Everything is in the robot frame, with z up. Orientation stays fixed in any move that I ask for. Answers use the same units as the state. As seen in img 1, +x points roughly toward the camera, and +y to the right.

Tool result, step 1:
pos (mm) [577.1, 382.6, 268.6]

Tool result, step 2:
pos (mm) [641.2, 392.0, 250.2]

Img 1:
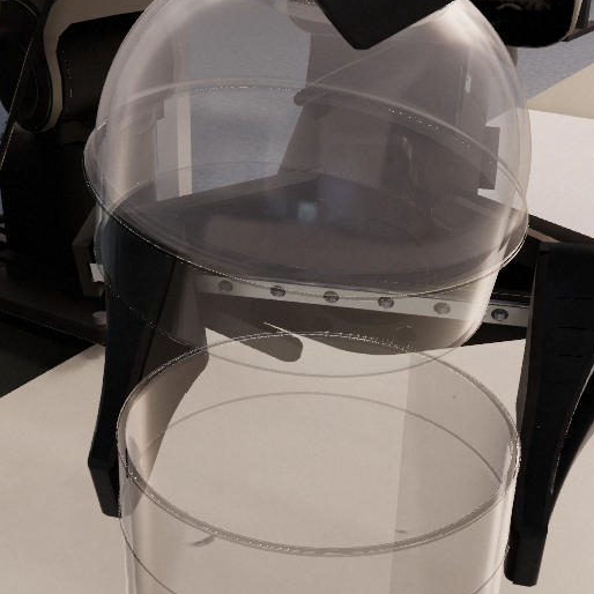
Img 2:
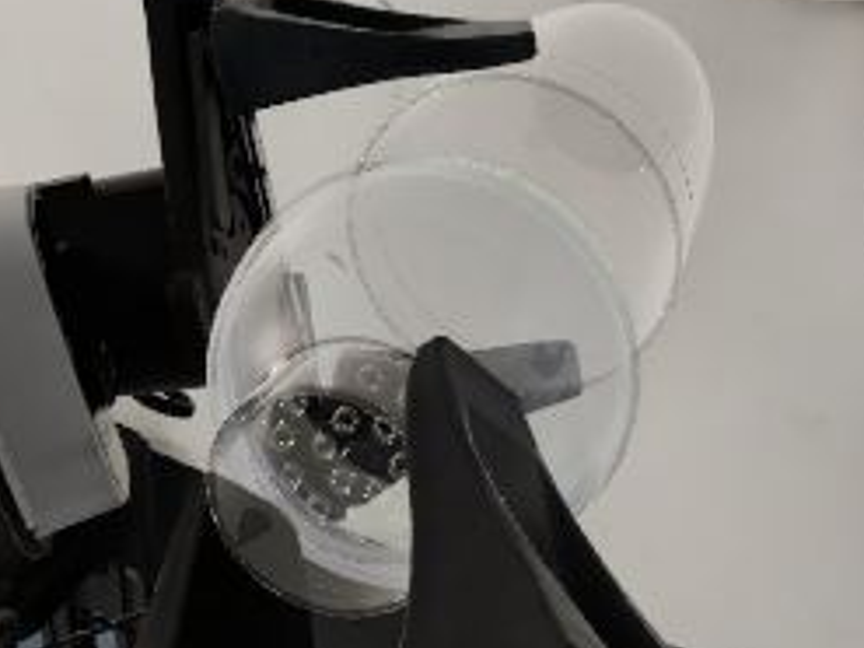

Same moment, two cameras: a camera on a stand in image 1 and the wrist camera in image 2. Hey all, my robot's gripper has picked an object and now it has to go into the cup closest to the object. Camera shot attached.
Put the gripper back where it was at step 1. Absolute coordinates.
[577.1, 382.6, 268.6]
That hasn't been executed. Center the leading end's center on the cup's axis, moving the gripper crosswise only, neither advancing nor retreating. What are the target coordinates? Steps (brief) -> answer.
Now at [641.2, 392.0, 250.2]
Move by [5.9, 5.8, 0.0]
x: 641.2 + 5.9 = 647.1
y: 392.0 + 5.8 = 397.8
z: 250.2 + 0.0 = 250.2
Answer: [647.1, 397.8, 250.2]
